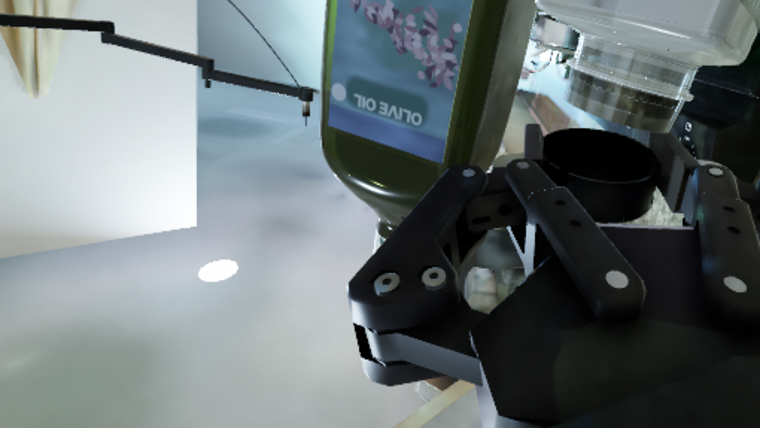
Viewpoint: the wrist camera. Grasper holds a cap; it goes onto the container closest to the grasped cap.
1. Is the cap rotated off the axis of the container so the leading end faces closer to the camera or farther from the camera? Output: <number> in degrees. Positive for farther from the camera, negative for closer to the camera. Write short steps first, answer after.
Leading end at (597, 151)
10 mm back along its center line: (594, 170)
If it were straight, that would be at (591, 171)
The difference has a component of 1.2 px farther from the camera
At about 0.68 px/mm, that's 1.2 / 0.68 = 1.8 mm
Its back end leans asin(1.8 / 10) = 10° that way, so its leading end points closer to the camera
=> -10

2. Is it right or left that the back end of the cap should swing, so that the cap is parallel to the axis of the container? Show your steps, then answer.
Leading end at (597, 151)
10 mm back along its center line: (594, 170)
If it were straight, that would be at (591, 171)
The difference has a component of 3.0 px right
At about 2.24 px/mm, that's 3.0 / 2.24 = 1.3 mm
Its back end leans asin(1.3 / 10) = 7° that way, so its leading end points left
=> left

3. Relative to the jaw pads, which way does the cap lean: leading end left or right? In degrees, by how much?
2° right

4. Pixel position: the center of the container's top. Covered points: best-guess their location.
(614, 113)

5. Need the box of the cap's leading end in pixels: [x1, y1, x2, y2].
[537, 127, 662, 183]

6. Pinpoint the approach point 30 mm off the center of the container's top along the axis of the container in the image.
(594, 172)

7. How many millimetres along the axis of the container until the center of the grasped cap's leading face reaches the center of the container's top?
17.4 mm

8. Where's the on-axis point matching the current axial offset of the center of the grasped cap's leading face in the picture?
(602, 148)
